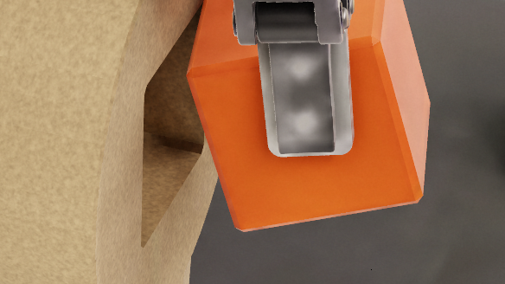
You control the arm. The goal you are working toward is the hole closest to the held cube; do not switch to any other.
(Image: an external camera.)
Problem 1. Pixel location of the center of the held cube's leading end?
(220, 106)

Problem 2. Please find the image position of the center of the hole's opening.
(175, 121)

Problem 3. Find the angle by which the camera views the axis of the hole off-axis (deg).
75°

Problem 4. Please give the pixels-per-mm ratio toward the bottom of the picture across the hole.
3.8

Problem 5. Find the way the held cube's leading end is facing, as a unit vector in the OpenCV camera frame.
[-0.96, 0.17, 0.21]

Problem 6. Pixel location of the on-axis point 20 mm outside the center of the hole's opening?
(247, 137)

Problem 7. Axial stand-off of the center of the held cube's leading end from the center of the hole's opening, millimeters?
12.2 mm

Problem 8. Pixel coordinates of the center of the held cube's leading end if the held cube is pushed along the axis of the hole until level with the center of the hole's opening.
(176, 96)

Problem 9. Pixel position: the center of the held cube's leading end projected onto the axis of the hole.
(219, 130)

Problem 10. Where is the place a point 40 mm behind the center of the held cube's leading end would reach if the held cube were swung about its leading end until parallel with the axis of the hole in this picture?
(367, 137)

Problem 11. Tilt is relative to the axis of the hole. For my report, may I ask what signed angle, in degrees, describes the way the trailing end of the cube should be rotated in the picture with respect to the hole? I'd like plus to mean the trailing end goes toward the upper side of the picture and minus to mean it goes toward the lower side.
-22°

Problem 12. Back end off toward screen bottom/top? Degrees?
Toward screen top, 22°

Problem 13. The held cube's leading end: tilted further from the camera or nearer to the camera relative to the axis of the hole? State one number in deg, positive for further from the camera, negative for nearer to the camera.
0

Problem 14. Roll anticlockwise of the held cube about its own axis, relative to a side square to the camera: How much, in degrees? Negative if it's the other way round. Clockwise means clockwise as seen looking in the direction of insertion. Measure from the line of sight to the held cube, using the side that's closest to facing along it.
29

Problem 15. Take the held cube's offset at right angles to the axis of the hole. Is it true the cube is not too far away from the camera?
Yes

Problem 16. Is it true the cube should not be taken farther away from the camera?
No

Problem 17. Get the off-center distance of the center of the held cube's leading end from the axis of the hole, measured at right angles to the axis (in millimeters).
7.5 mm

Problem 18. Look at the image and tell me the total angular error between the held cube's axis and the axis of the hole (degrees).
22°
